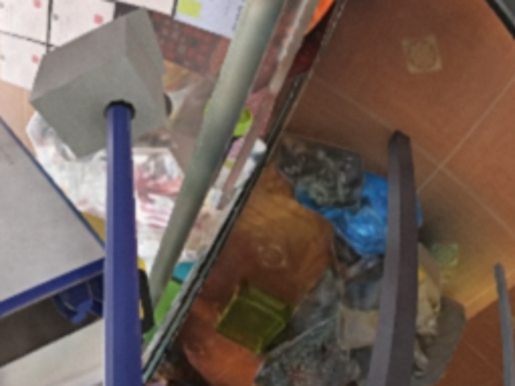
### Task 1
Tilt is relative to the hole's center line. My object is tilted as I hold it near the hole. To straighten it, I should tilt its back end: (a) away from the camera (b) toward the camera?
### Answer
b
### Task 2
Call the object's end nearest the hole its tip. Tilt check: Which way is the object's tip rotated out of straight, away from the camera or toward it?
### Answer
The tip is rotated 6° toward the camera.
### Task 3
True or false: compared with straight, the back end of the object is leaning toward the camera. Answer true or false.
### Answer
false
